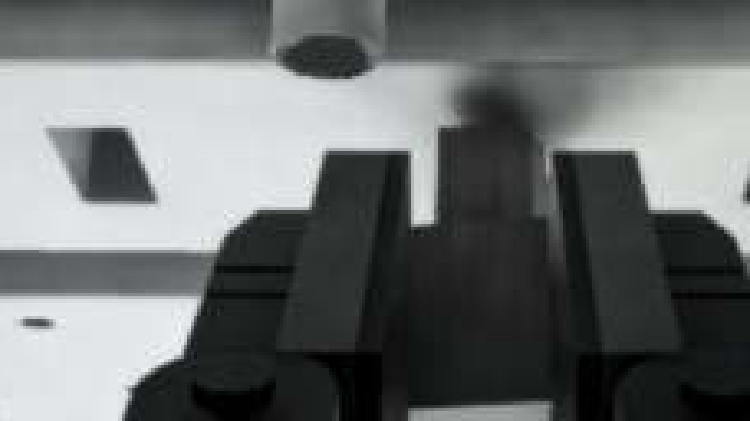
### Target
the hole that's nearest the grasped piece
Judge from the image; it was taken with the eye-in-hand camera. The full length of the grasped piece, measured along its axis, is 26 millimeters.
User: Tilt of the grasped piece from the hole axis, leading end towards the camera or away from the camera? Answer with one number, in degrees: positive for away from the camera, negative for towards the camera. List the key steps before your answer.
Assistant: If it were straight, the grasped piece would be seen about 69° from end-on
It's seen about 64° from end-on
Its back end leans 69 - 64 = 5° towards the camera, so its leading end points away from the camera
Answer: 5
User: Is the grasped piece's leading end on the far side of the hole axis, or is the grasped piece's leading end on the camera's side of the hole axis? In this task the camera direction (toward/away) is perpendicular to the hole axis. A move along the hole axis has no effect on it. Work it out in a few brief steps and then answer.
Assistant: Leading end at (499, 165), hole at (493, 169)
Gap along the axis ≈ 3.1 mm
Pushed straight in, it lands at (499, 134)
Its miss has a component of 35.1 px towards the camera
Scale that way ≈ 3.97 px/mm
Offset = 35.1 / 3.97 = 8.8 mm
Answer: Camera's side
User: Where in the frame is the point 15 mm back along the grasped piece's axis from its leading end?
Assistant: (498, 323)
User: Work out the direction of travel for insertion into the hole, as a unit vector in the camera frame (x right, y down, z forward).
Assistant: [0.00, -0.86, 0.52]
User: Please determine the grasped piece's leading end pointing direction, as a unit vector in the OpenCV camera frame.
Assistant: [0.00, -0.81, 0.59]
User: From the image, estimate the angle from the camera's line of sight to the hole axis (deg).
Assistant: 69
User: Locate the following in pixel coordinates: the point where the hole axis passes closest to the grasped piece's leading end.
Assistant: (493, 199)
